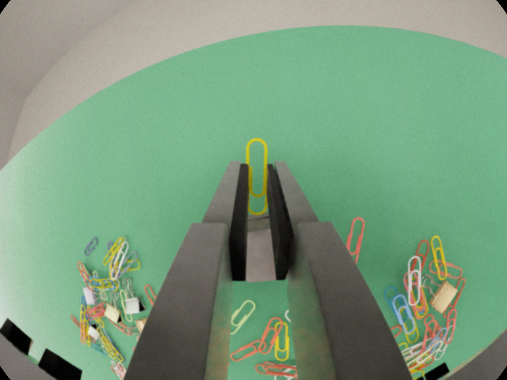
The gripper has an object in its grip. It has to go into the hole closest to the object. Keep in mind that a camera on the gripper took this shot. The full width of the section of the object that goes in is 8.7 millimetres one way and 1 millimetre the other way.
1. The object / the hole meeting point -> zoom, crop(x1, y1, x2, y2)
crop(180, 130, 300, 250)
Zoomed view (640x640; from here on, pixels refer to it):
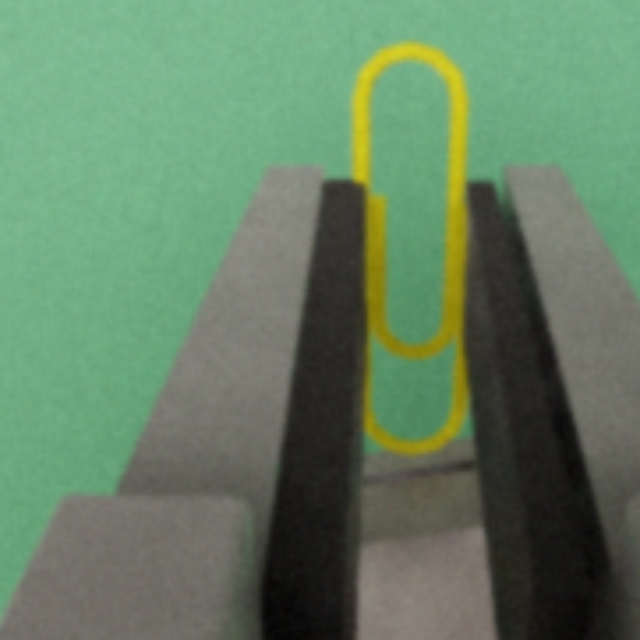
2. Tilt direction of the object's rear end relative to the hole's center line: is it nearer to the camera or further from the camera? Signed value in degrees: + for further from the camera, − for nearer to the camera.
-8
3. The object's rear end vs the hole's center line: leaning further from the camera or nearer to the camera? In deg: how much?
8 degrees nearer
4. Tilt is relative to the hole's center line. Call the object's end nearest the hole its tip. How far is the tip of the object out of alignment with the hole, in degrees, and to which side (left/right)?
13 degrees, left
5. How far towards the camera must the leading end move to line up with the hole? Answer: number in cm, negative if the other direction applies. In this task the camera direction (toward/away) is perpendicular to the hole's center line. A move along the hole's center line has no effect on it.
+0.06
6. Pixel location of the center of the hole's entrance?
[418, 473]
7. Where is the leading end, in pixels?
[410, 454]
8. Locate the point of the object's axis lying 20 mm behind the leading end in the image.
[415, 218]
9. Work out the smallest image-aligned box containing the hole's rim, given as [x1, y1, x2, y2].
[359, 458, 477, 487]
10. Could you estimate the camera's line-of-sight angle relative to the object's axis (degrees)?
56
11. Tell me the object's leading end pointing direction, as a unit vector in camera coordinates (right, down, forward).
[-0.01, 0.89, 0.46]
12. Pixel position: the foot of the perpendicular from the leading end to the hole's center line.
[414, 457]
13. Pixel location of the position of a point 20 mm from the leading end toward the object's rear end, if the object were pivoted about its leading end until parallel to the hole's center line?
[346, 216]
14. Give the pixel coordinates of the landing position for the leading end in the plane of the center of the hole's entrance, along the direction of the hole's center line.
[415, 470]
